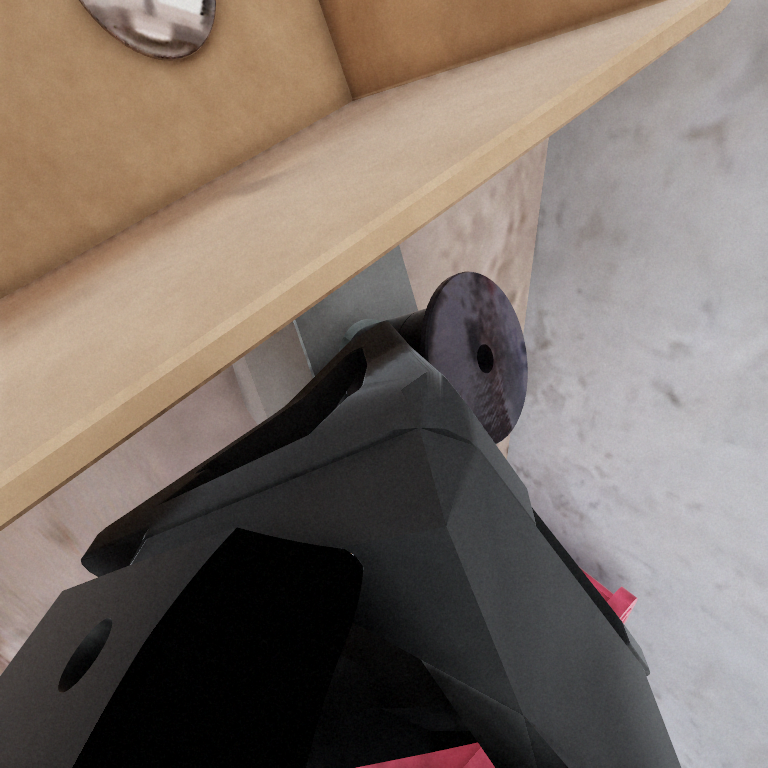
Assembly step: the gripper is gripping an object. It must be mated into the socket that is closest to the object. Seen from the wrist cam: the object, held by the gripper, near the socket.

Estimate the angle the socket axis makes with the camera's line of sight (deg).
44.9
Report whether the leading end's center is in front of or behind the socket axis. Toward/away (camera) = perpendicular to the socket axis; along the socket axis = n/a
In front
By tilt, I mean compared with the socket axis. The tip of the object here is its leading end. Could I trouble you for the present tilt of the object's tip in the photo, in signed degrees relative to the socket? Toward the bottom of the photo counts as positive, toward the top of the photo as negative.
-1.6°
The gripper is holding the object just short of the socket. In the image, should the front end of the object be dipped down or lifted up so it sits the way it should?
down
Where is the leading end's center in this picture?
(380, 373)
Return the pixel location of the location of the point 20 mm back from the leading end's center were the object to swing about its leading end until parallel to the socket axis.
(423, 365)
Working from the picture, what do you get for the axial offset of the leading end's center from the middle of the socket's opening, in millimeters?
6.7
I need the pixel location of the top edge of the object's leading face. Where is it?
(372, 324)
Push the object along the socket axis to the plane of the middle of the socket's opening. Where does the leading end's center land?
(368, 375)
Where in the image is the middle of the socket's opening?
(377, 367)
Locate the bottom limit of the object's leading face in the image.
(388, 420)
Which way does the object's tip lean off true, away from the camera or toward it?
Away
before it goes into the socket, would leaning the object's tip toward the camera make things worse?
no
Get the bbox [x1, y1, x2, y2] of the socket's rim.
[338, 318, 409, 416]
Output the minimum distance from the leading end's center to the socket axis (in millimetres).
6.1
